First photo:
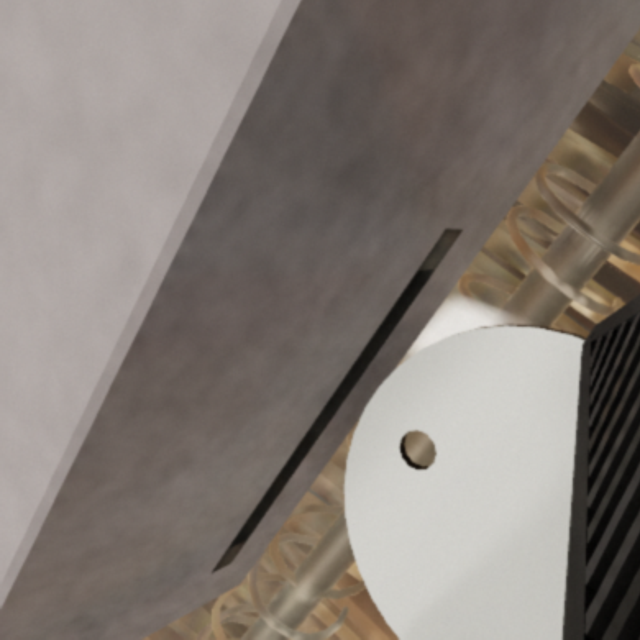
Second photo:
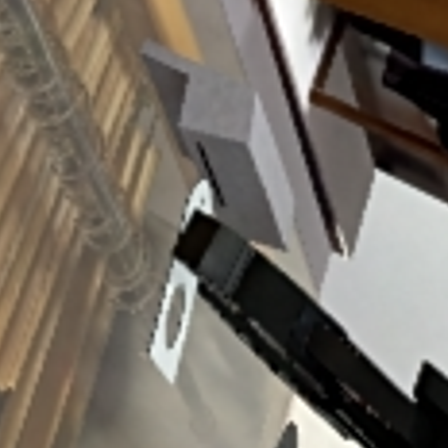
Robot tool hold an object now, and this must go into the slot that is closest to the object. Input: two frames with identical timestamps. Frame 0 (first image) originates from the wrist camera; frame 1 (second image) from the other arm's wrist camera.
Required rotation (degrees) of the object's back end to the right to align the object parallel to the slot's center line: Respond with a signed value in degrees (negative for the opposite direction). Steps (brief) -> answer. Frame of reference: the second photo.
Leading end at [206, 182]
50 mm back along its center line: [181, 283]
If it were straight, that would be at [189, 282]
The difference has a component of 7.6 px to the left
At about 1.97 px/mm, that's 7.6 / 1.97 = 3.9 mm
Its back end leans asin(3.9 / 50) = 4° that way, so its leading end points to the right
=> 4
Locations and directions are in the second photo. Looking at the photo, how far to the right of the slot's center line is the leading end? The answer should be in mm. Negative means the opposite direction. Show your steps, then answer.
Leading end at [206, 182], slot at [211, 175]
Gap along the axis ≈ 2.4 mm
Pushed straight in, it lands at [207, 178]
Its miss has a component of 3.2 px to the left
Scale that way ≈ 1.82 px/mm
Offset = 3.2 / 1.82 = 1.8 mm
=> -1.8
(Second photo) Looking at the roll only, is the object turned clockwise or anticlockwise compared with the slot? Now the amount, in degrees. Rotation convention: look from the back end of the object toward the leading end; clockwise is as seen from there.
2° clockwise
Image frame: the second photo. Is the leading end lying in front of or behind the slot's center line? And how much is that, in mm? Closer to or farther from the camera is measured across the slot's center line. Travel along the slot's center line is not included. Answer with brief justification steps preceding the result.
The second photo: leading end at [206, 182], slot at [211, 175]
The first photo: leading end at [367, 407], slot at [321, 423]
Let g be the gap along the axis, d the offset away from the second photo's camera, and s the offset to the right in the second photo
s ≈ -1.7 mm
In the second photo it looks 4.3 mm out along the axis: 0.92 g + 0.4 d = 4.3
In the first photo it looks 5.5 mm across the axis (right is positive): 0.91 d - 0.41 s = 5.5
Solving: g = 2.4 mm, d = 5.3 mm
=> 5.3 mm behind
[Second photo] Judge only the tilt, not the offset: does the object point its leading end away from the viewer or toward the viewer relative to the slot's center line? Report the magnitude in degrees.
9° toward
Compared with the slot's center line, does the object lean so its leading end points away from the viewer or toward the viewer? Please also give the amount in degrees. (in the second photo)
9° toward
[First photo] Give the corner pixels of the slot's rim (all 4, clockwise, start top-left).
[419, 270], [434, 269], [246, 540], [228, 548]
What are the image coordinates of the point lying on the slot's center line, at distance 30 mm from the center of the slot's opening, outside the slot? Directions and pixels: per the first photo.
[478, 612]
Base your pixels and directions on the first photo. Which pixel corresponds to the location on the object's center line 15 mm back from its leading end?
[459, 479]
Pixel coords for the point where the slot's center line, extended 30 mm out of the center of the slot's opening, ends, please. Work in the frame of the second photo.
[201, 233]
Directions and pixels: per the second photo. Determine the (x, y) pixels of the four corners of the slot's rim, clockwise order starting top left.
[198, 148], [203, 149], [223, 201], [219, 199]
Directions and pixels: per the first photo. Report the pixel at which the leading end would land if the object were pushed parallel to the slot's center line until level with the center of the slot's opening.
[355, 393]
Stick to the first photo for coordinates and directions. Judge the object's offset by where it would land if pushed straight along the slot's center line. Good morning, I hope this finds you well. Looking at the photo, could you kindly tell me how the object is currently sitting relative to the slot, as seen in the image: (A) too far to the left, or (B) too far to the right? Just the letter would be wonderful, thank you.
B
